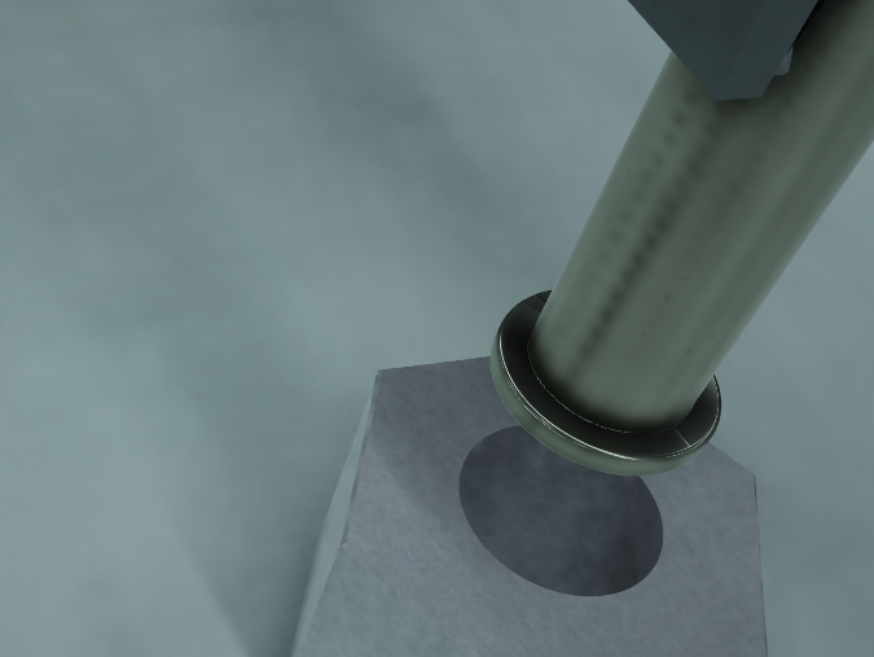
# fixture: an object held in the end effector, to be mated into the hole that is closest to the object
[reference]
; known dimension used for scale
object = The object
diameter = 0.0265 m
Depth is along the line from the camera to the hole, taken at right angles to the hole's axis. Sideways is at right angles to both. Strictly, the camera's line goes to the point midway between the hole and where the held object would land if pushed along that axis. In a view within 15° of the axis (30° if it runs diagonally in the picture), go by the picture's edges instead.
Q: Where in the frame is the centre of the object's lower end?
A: [599, 386]

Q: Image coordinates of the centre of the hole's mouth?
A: [561, 506]

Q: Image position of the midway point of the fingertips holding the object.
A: [830, 19]

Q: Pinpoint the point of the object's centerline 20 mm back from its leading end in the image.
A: [672, 261]

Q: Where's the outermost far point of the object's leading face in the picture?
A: [637, 323]

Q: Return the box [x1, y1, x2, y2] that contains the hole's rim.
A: [459, 424, 663, 596]

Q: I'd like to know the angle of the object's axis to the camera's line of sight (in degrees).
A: 48°

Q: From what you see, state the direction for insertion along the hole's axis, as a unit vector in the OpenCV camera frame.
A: [-0.15, 0.65, 0.74]

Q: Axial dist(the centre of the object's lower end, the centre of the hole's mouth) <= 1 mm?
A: no

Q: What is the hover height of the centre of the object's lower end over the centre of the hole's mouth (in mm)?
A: 26 mm

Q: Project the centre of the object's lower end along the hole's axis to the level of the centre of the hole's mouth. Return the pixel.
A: [526, 516]

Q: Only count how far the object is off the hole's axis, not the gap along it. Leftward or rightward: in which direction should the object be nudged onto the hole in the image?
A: Rightward

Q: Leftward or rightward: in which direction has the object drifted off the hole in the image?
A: Leftward

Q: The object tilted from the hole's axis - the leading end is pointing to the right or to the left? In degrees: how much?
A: left, 1°

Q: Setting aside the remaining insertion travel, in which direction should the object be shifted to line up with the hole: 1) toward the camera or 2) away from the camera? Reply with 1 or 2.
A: 2

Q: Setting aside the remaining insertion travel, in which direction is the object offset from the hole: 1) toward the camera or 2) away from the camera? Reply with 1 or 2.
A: 1
